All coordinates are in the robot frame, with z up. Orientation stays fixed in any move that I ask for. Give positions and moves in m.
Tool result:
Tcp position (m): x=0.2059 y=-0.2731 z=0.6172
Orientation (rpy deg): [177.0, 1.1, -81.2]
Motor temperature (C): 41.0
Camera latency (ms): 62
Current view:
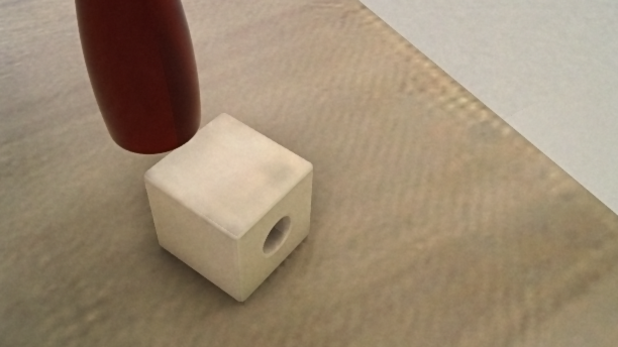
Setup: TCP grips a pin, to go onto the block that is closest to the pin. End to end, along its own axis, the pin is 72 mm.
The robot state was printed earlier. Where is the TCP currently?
x=0.2059 y=-0.2731 z=0.6172

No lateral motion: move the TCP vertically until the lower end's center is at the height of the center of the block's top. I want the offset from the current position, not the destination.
x=0.0000 y=0.0000 z=-0.0233
